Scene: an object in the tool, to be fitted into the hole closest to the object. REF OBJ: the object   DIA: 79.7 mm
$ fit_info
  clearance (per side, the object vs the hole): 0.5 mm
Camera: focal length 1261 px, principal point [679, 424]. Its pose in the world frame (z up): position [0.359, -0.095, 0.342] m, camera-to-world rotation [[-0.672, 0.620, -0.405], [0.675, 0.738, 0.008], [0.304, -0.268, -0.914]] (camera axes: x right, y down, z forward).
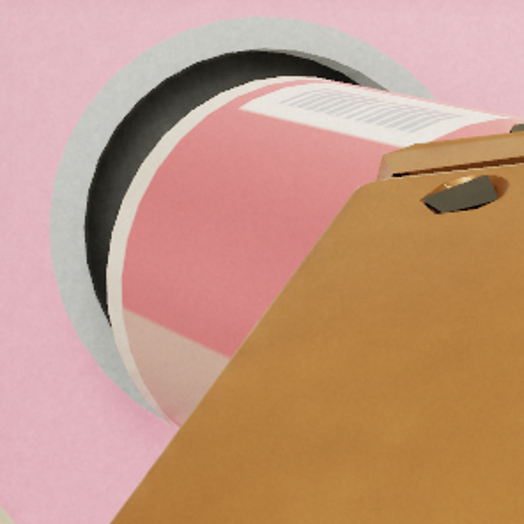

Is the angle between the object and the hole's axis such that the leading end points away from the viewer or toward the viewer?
Toward
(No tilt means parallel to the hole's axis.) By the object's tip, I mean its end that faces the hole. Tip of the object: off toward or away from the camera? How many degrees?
Toward, 18°
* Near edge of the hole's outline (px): [95, 166]
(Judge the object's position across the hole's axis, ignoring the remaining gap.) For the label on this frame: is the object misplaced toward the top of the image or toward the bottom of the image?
Bottom
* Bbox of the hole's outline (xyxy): [86, 48, 460, 420]
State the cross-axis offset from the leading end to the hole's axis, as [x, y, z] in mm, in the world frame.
[-4.7, -2.6, 2.1]
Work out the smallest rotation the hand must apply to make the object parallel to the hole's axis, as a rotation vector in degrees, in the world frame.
[14, 9, -7]
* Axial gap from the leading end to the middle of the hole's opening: 17.1 mm
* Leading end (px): [298, 274]
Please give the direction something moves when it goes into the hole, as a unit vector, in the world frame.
[-0.12, -0.50, -0.86]
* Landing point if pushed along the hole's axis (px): [277, 265]
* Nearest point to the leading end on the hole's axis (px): [308, 248]
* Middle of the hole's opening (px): [286, 240]
